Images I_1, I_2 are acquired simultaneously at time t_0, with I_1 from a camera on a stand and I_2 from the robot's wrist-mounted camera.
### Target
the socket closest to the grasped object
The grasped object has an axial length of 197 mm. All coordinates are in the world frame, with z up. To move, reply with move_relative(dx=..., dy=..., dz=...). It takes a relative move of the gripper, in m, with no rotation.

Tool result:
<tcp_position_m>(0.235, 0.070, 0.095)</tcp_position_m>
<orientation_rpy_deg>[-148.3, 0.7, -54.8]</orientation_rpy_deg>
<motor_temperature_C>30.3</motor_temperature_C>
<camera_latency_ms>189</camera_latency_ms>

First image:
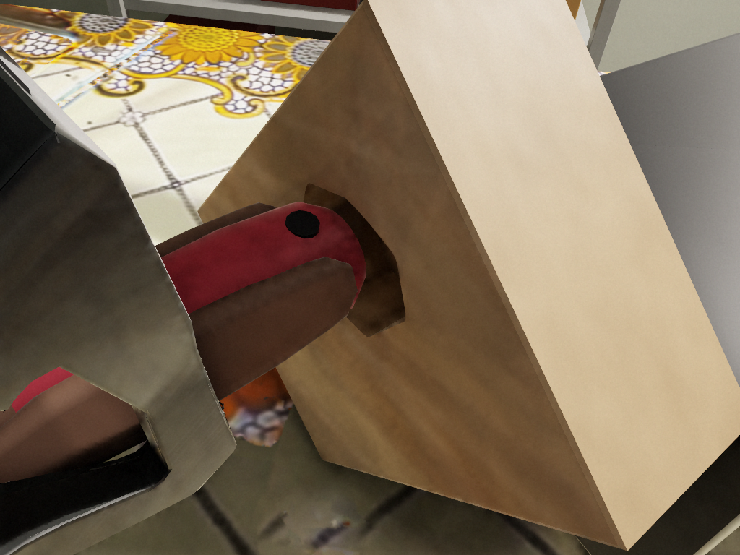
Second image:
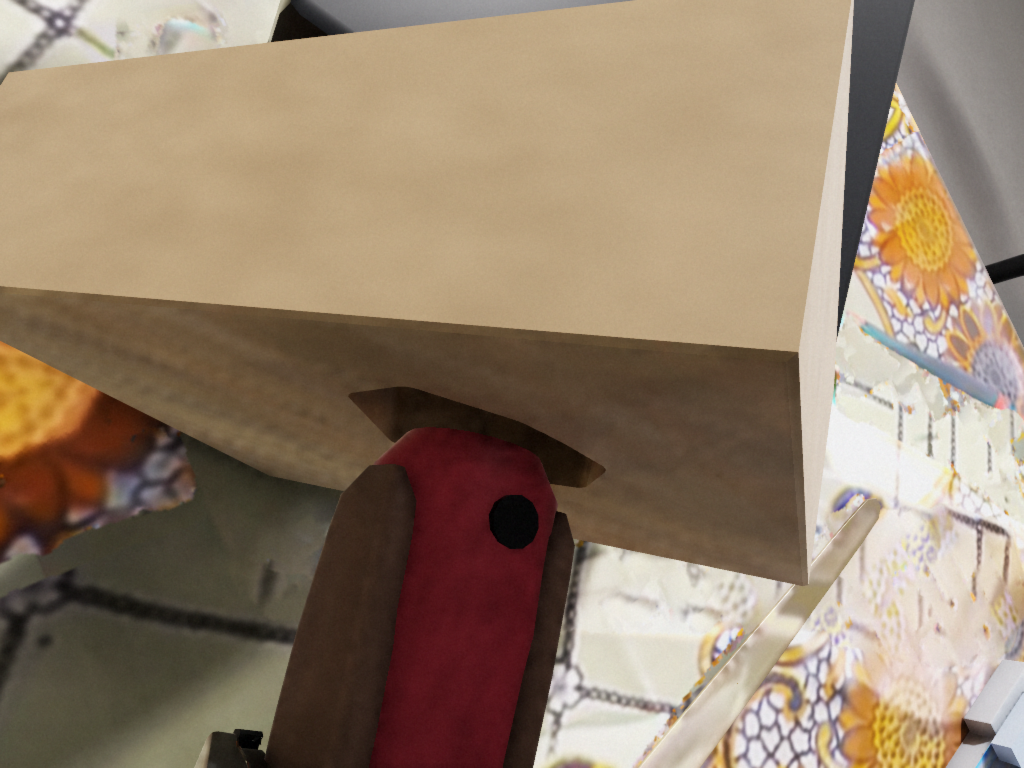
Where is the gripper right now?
(0.235, 0.070, 0.095)
